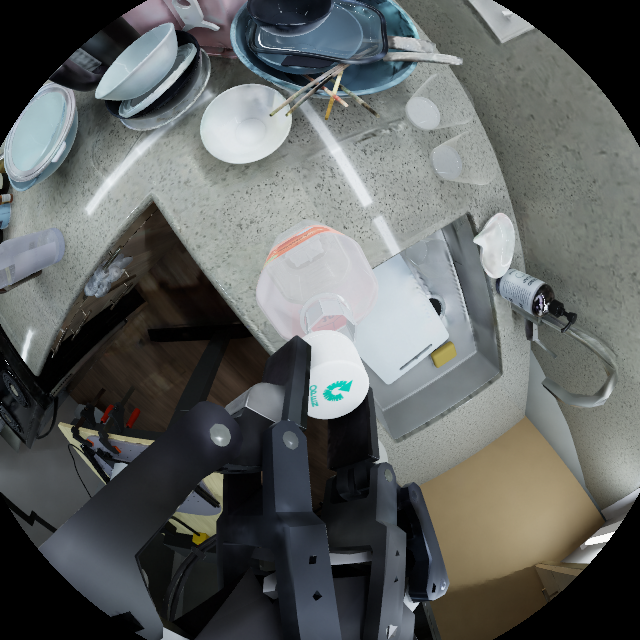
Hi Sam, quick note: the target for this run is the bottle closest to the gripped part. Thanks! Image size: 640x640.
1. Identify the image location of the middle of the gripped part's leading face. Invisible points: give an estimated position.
(322, 361)

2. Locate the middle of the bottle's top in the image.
(333, 335)

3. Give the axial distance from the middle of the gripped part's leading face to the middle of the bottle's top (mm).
19.8

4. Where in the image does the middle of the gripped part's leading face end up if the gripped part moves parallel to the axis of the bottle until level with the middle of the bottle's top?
(317, 340)

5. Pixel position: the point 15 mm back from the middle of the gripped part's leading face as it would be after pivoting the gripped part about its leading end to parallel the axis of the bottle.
(326, 382)

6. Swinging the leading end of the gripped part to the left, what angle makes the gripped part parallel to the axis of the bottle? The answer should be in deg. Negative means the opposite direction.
-5
